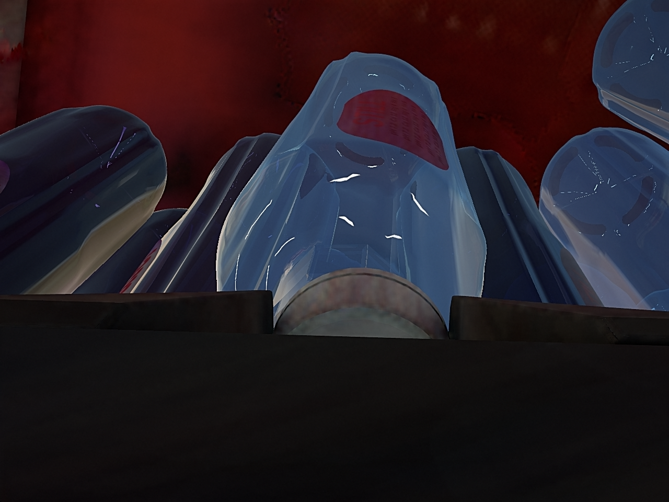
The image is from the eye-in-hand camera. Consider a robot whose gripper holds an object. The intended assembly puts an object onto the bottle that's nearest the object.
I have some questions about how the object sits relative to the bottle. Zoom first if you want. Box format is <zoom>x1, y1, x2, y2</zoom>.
<zoom>130, 152, 480, 502</zoom>
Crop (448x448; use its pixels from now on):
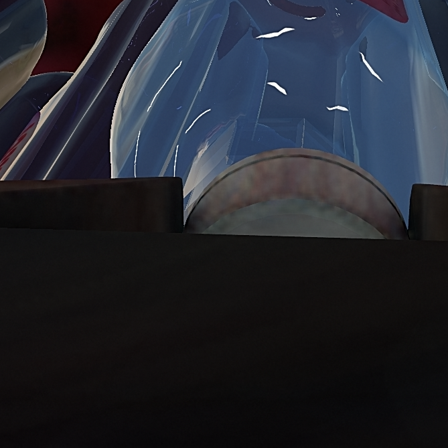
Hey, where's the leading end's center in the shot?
[295, 256]
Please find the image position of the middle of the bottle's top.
[266, 237]
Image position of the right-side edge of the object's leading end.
[409, 271]
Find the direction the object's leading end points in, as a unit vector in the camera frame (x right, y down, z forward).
[0.05, -0.26, 0.96]
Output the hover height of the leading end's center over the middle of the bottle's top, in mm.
2 mm
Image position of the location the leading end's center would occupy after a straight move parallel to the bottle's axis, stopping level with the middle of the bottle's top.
[296, 249]
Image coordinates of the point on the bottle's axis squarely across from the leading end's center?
[265, 245]
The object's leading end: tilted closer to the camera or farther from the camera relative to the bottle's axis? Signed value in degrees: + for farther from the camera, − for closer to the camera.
4
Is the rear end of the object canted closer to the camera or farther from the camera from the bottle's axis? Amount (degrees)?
closer, 4 degrees
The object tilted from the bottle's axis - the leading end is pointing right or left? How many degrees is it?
left, 1 degree
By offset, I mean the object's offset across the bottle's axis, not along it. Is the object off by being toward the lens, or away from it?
Away from the lens, 1 mm.
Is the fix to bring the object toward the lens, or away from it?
Toward the lens, 1 mm.
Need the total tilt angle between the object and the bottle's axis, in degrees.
5 degrees
